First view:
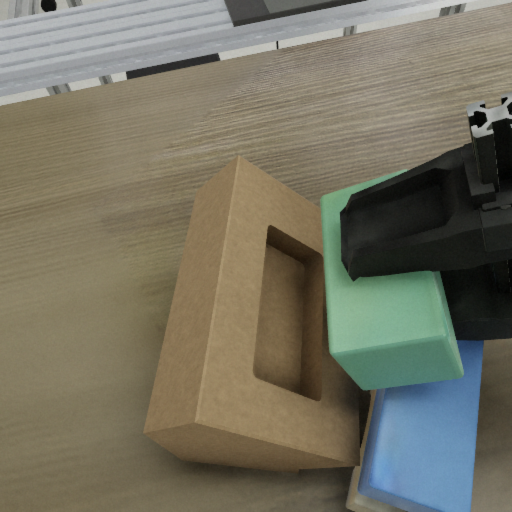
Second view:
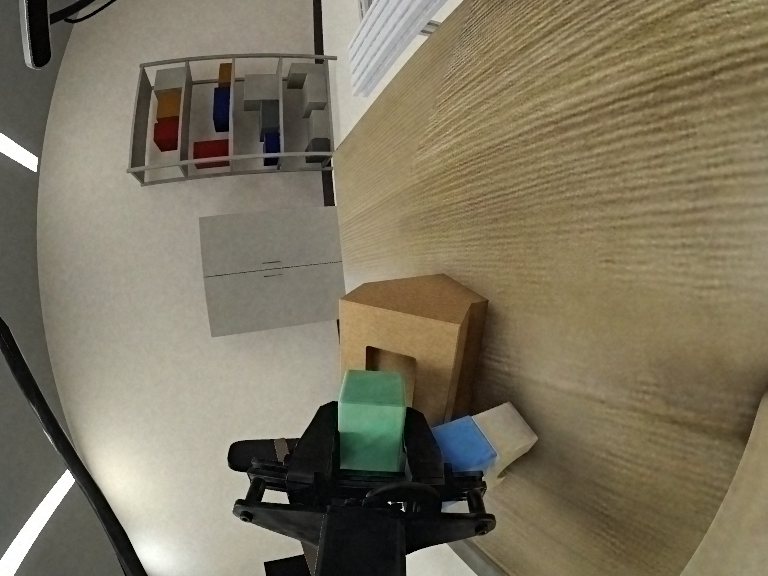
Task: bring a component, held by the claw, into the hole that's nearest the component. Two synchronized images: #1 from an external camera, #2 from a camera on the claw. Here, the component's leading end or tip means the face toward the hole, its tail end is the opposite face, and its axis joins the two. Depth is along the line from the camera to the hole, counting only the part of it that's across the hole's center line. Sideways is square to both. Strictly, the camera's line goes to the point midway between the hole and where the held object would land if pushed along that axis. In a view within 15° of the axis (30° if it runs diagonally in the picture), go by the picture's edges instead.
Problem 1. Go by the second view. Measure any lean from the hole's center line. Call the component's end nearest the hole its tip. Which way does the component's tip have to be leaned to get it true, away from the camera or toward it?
Toward
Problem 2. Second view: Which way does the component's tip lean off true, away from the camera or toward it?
Away
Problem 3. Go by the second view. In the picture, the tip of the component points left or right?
left
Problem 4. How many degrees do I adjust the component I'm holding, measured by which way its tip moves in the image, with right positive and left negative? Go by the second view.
18.5°
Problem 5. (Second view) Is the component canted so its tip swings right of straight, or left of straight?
Left
